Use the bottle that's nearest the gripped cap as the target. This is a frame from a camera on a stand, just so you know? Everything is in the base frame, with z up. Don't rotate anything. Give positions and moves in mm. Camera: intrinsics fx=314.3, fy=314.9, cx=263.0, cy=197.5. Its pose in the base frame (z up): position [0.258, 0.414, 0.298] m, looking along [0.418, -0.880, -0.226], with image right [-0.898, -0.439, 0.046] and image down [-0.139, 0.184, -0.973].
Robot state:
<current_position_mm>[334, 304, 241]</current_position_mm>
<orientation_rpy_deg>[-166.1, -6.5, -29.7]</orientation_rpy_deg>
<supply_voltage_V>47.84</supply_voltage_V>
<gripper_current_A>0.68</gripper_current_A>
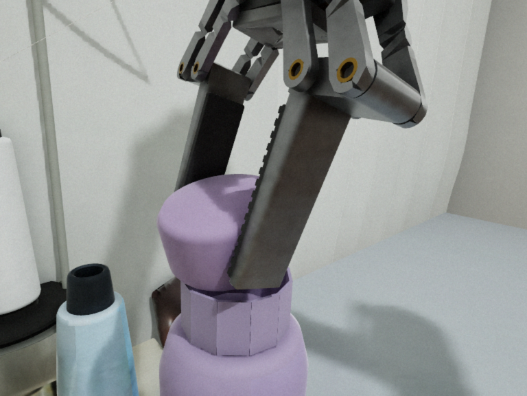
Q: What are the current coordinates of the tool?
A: [334, 304, 241]
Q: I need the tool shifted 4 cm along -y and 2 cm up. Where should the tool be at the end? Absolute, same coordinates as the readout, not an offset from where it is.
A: [334, 264, 261]
